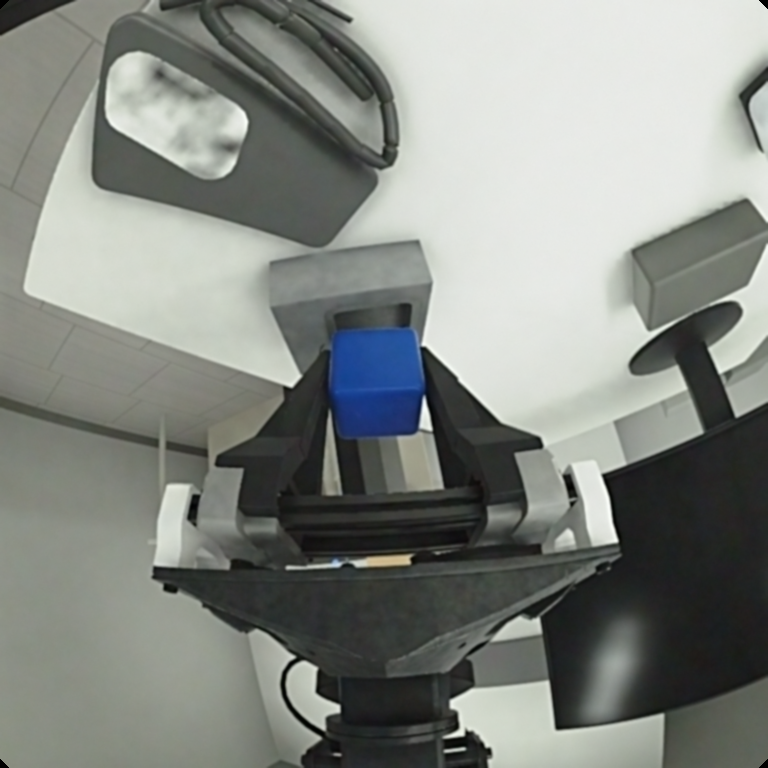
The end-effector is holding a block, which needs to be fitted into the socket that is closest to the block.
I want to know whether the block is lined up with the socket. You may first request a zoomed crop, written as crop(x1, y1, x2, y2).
crop(290, 270, 520, 500)
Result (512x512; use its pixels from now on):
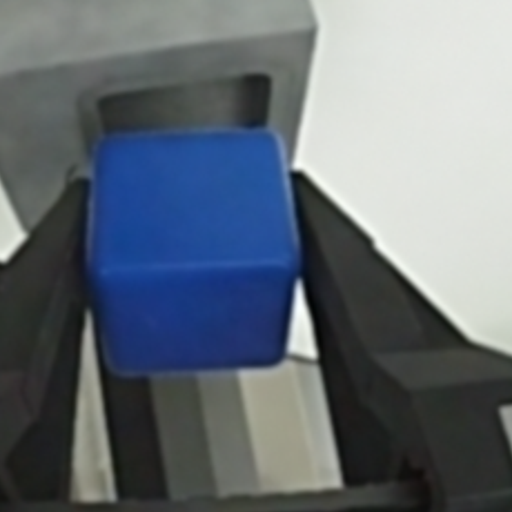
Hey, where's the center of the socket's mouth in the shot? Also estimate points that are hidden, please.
(185, 131)
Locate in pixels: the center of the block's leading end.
(188, 187)
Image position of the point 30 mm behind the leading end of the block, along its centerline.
(194, 292)
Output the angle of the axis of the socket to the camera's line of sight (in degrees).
58°
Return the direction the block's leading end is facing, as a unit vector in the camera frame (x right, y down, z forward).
[-0.05, -0.78, 0.63]
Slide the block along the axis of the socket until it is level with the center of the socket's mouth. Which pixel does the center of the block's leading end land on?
(176, 123)
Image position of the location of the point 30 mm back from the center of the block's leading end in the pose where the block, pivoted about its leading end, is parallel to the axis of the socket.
(211, 307)
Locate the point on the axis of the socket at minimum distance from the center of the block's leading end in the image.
(198, 195)
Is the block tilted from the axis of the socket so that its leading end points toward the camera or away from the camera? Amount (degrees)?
Away, 16°
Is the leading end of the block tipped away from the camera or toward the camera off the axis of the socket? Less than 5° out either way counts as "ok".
Away
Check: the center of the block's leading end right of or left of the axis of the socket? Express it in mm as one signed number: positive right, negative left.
-1.8
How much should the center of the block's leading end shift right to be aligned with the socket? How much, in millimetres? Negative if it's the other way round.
1.8
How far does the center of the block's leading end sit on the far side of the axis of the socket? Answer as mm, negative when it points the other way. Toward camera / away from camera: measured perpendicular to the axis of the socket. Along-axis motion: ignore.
-4.5
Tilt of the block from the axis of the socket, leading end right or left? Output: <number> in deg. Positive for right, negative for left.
6
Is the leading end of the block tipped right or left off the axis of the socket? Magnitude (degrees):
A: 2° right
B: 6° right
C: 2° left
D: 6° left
B
